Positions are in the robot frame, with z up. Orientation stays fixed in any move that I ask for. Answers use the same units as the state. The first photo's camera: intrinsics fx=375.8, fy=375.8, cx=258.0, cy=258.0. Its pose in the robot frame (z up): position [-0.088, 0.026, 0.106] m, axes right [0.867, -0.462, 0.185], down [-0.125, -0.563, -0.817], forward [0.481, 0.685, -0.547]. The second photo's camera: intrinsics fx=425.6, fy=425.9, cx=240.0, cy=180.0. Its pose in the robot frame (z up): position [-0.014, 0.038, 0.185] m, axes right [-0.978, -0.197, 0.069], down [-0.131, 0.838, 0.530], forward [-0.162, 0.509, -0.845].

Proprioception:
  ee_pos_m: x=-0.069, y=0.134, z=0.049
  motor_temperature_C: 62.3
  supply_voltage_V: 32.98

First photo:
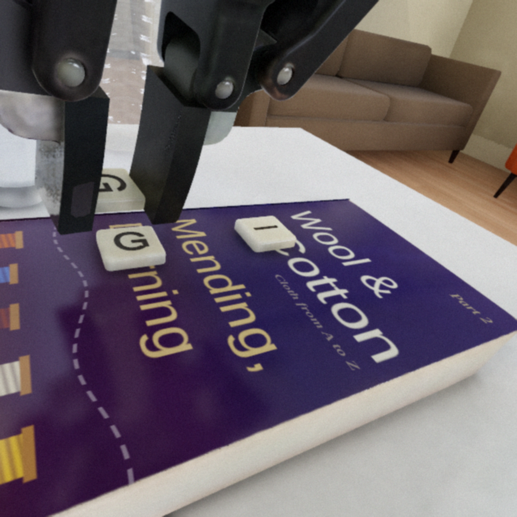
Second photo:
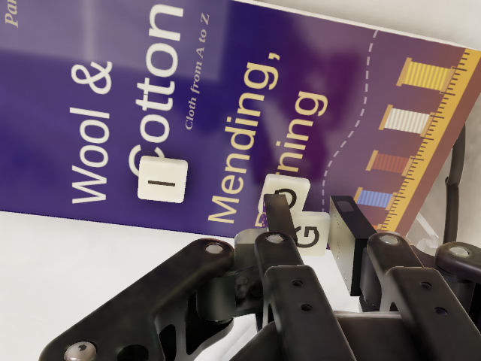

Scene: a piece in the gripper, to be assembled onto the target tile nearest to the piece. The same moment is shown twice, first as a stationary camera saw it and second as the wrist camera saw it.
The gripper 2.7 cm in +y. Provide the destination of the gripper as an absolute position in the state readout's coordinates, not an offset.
x=-0.069, y=0.161, z=0.049
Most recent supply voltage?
32.98 V
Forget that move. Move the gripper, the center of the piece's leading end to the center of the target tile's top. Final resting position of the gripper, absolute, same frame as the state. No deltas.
x=-0.062, y=0.130, z=0.034
